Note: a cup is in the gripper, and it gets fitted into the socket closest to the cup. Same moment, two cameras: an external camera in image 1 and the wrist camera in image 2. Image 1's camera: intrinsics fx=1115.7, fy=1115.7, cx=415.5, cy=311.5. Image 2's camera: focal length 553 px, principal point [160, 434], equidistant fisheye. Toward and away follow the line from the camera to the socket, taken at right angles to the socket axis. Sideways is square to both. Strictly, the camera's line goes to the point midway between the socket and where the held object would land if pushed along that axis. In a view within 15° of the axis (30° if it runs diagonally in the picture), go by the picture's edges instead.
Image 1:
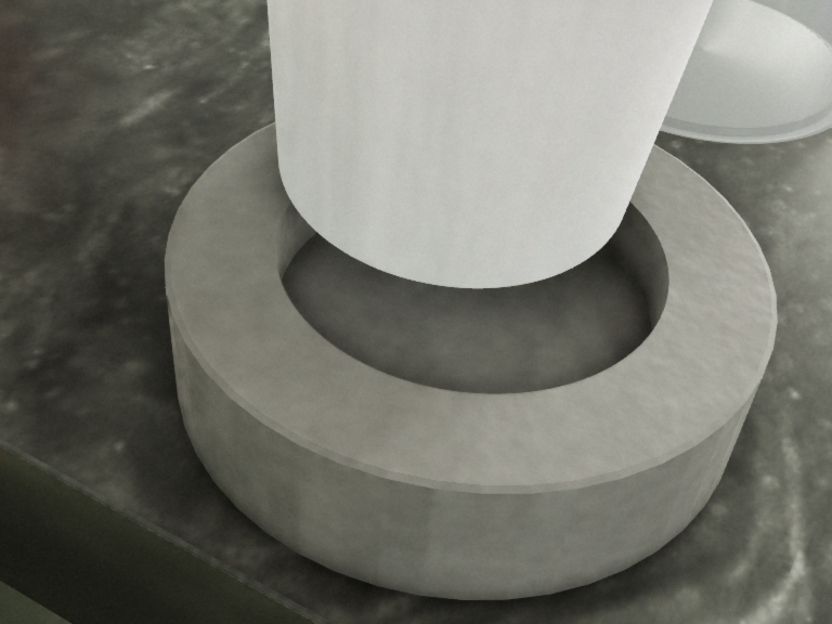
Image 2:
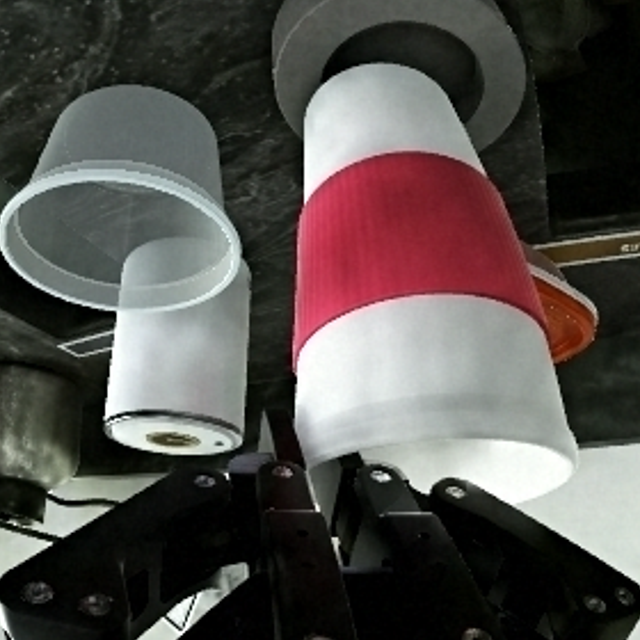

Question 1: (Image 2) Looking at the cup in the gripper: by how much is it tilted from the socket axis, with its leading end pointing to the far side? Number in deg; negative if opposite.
4

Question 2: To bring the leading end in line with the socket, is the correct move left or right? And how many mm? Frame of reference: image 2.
Right, 14.1 mm

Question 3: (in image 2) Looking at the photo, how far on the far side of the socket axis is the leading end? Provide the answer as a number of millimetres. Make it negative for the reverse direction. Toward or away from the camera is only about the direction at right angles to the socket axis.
14.7

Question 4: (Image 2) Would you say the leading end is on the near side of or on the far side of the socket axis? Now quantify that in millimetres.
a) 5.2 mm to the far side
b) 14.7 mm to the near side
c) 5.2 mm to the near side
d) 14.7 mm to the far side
d

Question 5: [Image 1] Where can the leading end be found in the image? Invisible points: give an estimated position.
[454, 166]

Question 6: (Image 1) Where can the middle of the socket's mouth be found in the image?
[472, 249]

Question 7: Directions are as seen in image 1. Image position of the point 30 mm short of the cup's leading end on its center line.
[476, 31]

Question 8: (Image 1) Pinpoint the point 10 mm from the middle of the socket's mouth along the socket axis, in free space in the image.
[478, 205]

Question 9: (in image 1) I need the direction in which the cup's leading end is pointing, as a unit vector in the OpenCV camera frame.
[-0.10, 0.68, 0.72]

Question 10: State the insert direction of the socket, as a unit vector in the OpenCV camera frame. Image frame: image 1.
[-0.07, 0.73, 0.68]

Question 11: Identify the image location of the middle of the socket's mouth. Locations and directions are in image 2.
[403, 89]

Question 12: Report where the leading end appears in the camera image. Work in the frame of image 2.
[379, 124]

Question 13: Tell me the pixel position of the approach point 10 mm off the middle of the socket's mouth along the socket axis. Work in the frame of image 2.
[407, 104]

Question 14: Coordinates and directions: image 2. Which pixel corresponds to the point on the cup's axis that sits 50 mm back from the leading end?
[398, 203]

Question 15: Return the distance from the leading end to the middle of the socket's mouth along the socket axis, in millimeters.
3.9 mm

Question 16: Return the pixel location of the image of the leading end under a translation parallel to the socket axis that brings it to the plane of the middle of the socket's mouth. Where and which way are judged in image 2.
[378, 118]

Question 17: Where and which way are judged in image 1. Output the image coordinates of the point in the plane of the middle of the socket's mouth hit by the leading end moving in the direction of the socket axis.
[452, 182]

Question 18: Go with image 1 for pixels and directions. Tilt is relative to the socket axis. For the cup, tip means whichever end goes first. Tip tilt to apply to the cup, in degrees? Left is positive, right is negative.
-2°
